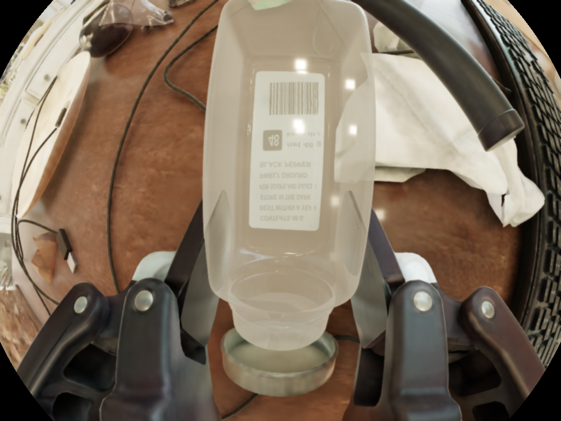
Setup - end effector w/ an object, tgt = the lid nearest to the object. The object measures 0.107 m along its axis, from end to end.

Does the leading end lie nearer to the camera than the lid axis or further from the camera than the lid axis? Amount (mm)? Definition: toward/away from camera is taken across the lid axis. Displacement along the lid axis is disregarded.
further, 3 mm
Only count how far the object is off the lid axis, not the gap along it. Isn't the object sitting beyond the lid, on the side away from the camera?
Yes
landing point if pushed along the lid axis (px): [279, 338]
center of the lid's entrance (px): [280, 342]
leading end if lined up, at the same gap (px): [281, 320]
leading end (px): [280, 317]
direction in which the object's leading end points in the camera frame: [-0.04, 0.98, 0.18]
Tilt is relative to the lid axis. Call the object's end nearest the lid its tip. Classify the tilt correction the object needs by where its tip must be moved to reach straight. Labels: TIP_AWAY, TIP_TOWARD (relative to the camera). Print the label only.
TIP_TOWARD
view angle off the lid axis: 62 degrees
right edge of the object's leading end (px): [326, 318]
